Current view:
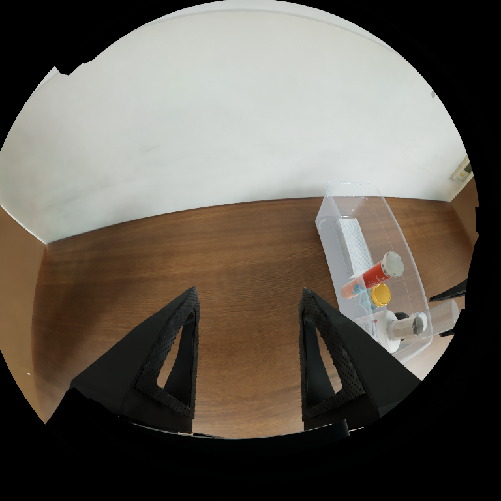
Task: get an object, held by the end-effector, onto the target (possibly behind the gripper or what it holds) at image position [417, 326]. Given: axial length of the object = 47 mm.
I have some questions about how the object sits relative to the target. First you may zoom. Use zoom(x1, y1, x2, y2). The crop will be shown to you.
zoom(380, 280, 480, 380)
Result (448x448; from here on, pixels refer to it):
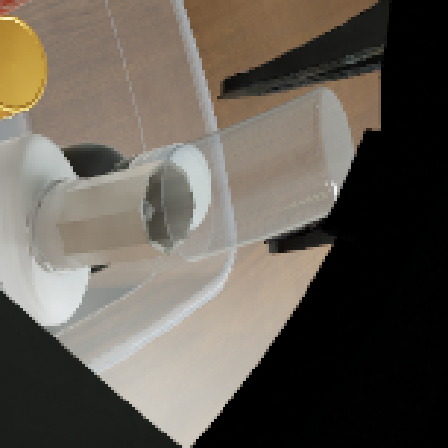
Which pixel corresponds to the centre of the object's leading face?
[188, 203]
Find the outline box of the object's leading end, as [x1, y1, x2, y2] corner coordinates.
[161, 145, 213, 262]
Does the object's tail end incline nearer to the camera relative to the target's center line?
no
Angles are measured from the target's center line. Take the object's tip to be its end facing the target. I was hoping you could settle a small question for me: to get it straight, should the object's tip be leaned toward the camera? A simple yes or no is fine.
No
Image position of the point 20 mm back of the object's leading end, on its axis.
[250, 181]
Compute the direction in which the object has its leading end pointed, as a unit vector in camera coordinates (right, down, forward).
[-0.21, 0.50, 0.84]
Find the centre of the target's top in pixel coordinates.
[168, 206]
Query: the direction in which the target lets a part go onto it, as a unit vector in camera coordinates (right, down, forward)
[-0.01, 0.44, 0.90]
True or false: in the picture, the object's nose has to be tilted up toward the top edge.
True
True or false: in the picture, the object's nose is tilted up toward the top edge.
False
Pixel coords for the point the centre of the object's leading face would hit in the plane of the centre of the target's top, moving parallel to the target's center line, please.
[173, 206]
